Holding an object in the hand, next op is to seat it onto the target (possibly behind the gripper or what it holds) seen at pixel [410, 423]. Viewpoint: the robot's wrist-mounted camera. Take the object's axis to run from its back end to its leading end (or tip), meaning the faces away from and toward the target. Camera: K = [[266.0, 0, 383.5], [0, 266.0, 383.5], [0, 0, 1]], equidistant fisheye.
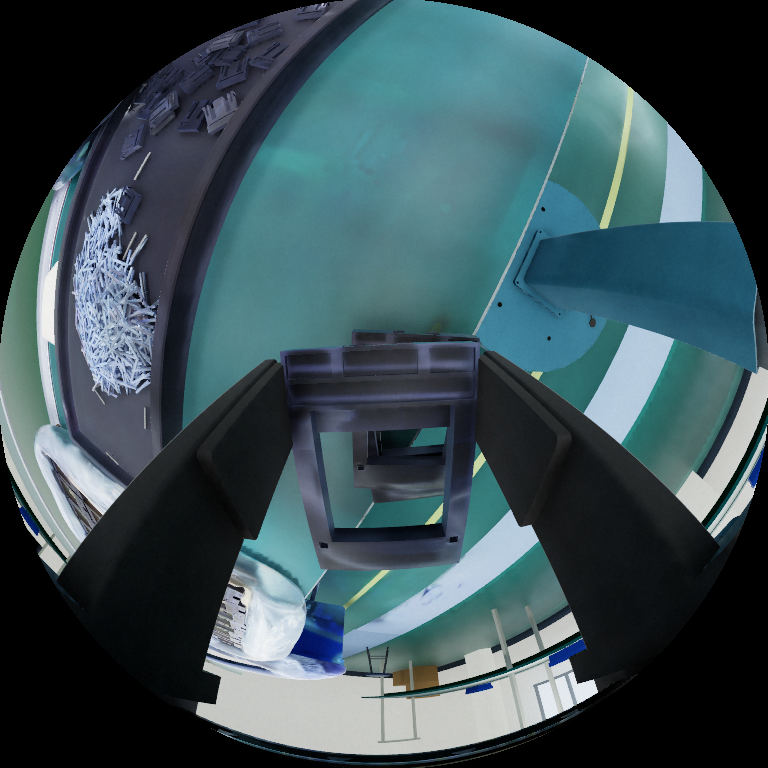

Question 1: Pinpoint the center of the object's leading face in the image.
(385, 472)

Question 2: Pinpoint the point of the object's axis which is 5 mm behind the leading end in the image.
(385, 480)

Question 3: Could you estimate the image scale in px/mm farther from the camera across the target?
1.9

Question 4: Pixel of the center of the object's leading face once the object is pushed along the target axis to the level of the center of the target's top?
(383, 417)

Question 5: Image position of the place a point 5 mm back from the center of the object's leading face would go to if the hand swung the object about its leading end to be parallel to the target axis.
(385, 482)

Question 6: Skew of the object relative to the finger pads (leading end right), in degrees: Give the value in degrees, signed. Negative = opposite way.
0.4

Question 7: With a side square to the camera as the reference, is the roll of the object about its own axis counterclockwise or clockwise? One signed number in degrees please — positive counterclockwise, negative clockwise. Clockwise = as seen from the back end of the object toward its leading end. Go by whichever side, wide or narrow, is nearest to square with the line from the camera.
0.1

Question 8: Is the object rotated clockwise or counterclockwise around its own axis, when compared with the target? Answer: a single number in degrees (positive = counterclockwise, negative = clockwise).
4.4

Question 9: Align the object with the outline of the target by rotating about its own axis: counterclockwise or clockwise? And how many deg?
clockwise, 4.4°

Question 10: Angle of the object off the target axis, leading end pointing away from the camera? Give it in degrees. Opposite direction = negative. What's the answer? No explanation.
9.4

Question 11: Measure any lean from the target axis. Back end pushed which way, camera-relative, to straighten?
Away from the camera.

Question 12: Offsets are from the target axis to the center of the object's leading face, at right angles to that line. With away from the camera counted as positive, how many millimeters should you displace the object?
5.0 mm

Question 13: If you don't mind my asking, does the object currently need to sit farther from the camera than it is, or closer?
farther
